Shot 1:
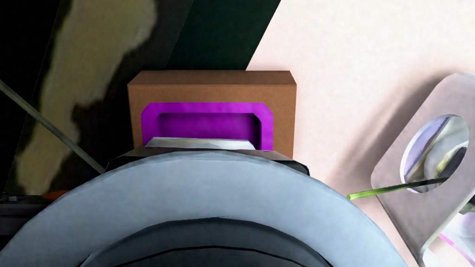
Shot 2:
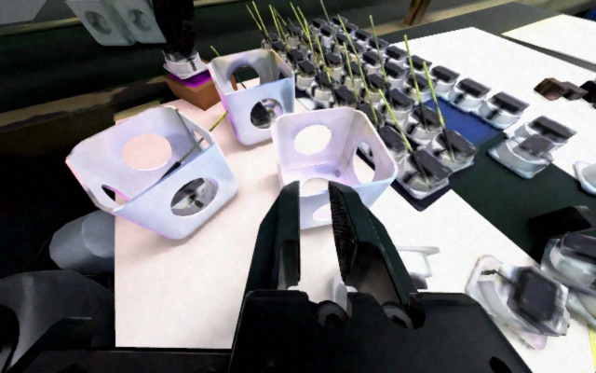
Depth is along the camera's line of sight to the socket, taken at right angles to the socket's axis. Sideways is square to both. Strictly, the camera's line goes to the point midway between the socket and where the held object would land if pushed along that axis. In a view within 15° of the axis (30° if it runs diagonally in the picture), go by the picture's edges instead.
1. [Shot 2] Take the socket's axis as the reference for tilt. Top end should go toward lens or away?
away
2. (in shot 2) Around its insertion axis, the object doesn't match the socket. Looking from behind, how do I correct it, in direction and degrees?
Counter-clockwise by 4°
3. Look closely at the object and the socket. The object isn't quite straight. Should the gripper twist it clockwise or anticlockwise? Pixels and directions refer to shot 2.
anticlockwise
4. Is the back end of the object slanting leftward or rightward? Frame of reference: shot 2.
It slants rightward.
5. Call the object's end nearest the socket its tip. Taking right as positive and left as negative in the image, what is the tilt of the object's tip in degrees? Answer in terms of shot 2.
-3°
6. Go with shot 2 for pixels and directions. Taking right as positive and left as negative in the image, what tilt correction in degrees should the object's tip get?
3°
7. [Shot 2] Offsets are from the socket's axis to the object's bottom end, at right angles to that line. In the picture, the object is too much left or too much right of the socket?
Too much left
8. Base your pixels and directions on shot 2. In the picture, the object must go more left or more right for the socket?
More right
